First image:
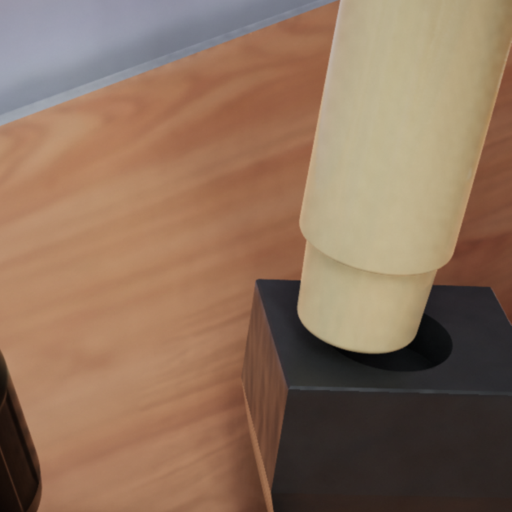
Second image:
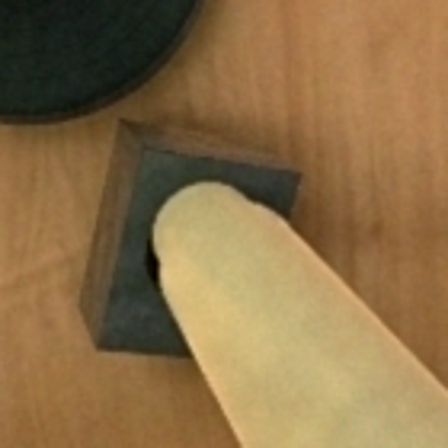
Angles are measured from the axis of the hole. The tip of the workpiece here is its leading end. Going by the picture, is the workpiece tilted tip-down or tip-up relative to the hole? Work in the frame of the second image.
tip-up
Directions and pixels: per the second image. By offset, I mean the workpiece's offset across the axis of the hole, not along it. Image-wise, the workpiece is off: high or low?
High
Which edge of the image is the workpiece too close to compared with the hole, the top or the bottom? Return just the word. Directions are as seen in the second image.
top
